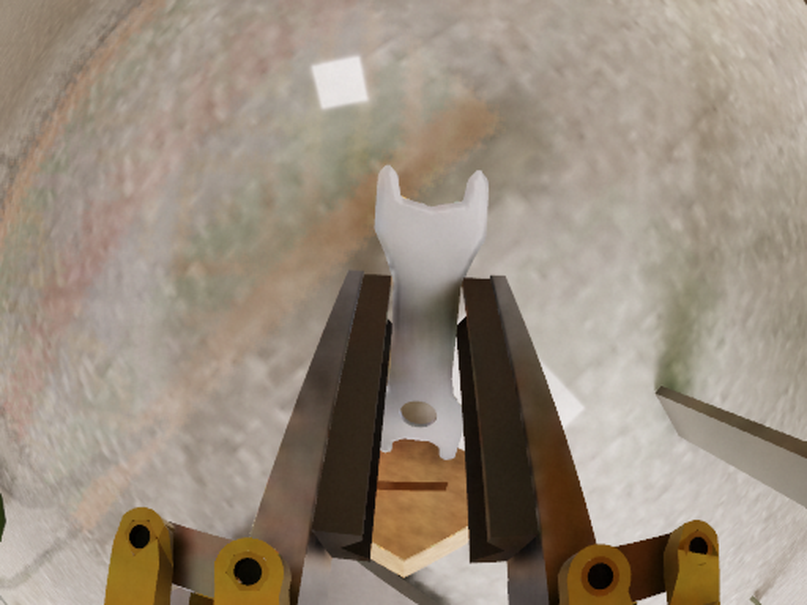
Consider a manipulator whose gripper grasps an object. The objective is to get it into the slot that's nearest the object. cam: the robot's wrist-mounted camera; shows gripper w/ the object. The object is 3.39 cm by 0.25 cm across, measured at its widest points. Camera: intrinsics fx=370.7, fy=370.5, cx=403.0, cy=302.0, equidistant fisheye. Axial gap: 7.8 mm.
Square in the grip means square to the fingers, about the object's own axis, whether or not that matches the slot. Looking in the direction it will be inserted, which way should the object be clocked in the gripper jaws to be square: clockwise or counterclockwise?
Counterclockwise

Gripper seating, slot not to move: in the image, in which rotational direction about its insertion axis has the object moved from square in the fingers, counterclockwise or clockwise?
Clockwise
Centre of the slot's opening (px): (406, 486)
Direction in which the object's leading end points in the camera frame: [-0.03, 0.89, 0.46]
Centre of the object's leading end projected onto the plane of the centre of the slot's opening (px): (414, 464)
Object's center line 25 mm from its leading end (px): (418, 411)

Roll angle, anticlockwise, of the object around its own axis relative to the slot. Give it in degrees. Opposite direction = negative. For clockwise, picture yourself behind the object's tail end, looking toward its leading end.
-7

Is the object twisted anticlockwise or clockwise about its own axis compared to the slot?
Clockwise
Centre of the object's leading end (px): (415, 455)

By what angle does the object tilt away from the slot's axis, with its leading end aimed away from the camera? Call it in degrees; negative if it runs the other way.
-8

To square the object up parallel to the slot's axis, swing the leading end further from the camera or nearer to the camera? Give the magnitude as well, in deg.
8° further

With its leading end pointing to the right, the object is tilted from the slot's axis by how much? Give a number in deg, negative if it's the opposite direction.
-1

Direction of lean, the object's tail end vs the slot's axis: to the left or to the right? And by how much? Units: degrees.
1° right
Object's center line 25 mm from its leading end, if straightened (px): (417, 419)

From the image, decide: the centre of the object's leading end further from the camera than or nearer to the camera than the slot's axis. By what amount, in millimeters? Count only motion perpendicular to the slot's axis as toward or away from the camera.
10.4 mm further

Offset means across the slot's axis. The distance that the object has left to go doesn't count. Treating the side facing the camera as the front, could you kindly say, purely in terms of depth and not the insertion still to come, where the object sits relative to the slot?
Behind it
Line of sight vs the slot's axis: 26°
